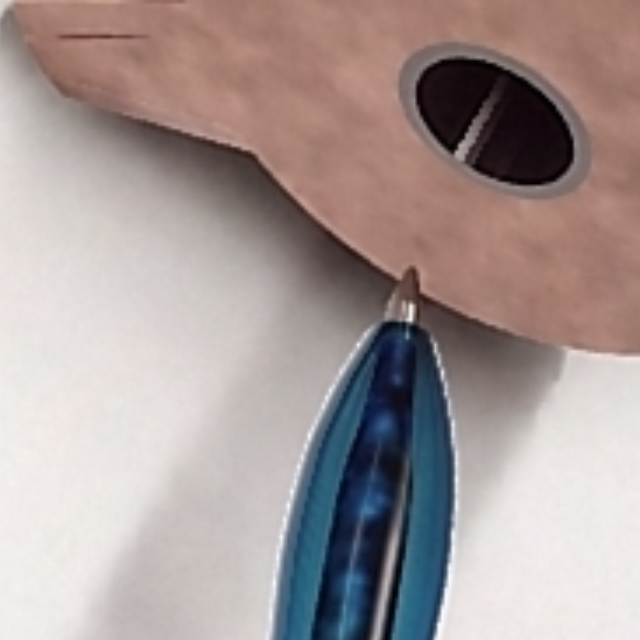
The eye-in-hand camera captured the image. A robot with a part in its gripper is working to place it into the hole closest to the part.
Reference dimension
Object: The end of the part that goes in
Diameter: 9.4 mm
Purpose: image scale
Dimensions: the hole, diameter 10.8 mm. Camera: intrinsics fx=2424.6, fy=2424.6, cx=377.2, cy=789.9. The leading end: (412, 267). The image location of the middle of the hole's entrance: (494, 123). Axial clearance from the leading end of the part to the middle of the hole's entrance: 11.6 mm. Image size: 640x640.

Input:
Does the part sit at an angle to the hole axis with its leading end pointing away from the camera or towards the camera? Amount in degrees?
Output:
9° away
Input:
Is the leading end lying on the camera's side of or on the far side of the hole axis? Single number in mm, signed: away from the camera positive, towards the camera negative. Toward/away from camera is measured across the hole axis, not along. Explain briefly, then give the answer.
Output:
Leading end at (412, 267), hole at (494, 123)
Gap along the axis ≈ 11.6 mm
Pushed straight in, it lands at (493, 126)
Its miss has a component of 3.1 px away from the camera
Scale that way ≈ 9.6 px/mm
Offset = 3.1 / 9.6 = 0.3 mm
So: +0.3
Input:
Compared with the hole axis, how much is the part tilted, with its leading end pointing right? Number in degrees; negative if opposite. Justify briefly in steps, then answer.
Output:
Leading end at (412, 267)
20 mm back along its center line: (366, 547)
If it were straight, that would be at (261, 529)
The difference has a component of 99.3 px right
At about 17.56 px/mm, that's 99.3 / 17.56 = 5.7 mm
Its tail end leans asin(5.7 / 20) = 17° that way, so its leading end points left
So: -17
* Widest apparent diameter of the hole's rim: 176 px
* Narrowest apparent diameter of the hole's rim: 104 px
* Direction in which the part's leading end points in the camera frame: [0.14, -0.89, 0.44]
